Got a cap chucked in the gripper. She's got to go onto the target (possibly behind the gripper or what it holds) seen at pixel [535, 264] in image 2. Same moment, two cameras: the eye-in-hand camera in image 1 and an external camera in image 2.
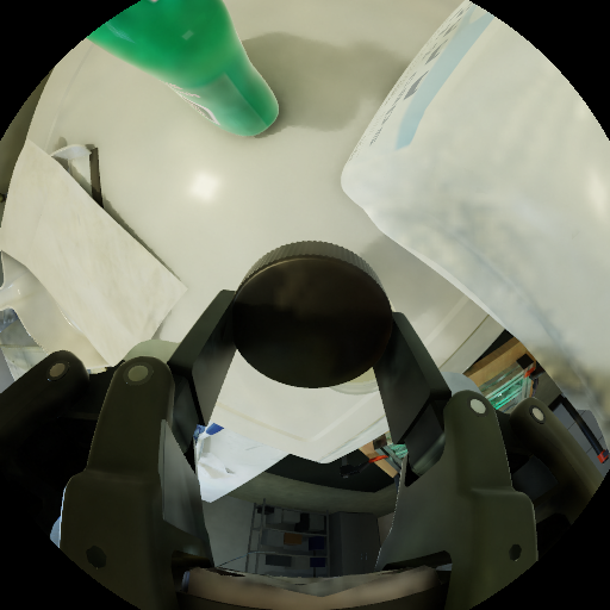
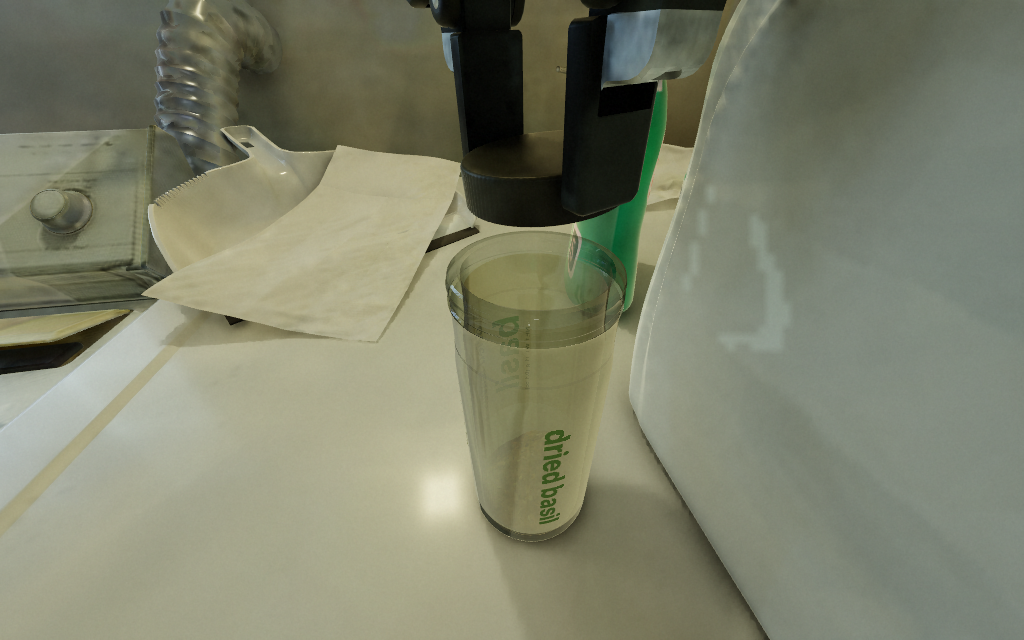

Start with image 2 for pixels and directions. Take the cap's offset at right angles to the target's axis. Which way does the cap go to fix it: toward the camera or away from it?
Toward the camera, 36.0 mm.
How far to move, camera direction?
36.0 mm toward the camera.
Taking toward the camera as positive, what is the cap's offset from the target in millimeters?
-36.0 mm
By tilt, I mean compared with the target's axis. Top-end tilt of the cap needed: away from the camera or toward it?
The top end needs tilting 3° away from the camera.
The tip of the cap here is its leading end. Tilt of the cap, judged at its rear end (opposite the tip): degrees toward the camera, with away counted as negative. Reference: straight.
3°
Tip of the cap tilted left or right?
Right
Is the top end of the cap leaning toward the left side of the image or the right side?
Left side
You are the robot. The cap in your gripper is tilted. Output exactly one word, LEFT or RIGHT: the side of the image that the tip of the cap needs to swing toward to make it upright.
LEFT
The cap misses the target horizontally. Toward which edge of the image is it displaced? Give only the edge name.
right
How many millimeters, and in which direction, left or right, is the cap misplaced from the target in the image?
2.3 mm, right
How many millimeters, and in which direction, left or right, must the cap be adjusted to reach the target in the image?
2.3 mm, left
